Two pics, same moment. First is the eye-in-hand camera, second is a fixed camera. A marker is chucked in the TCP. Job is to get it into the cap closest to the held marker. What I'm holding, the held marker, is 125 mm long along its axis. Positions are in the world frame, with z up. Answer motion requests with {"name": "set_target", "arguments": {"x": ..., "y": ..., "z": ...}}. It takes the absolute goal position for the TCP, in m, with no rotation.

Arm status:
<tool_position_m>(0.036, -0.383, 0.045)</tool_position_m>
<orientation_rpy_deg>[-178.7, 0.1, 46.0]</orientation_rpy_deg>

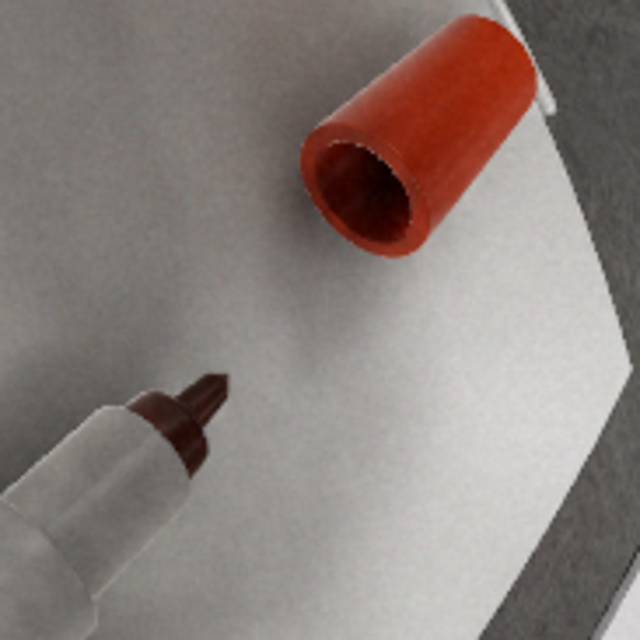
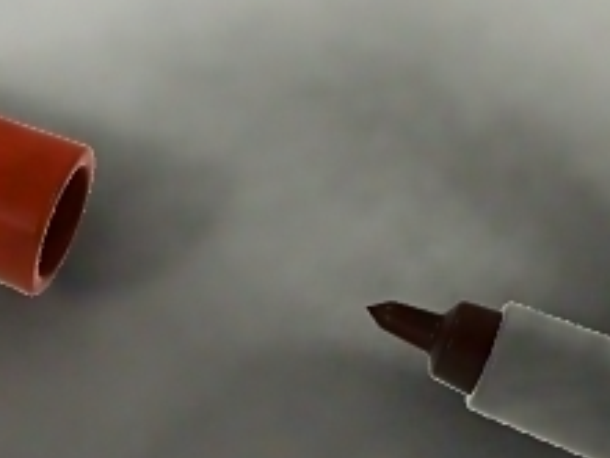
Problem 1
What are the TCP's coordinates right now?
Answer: (0.036, -0.383, 0.045)
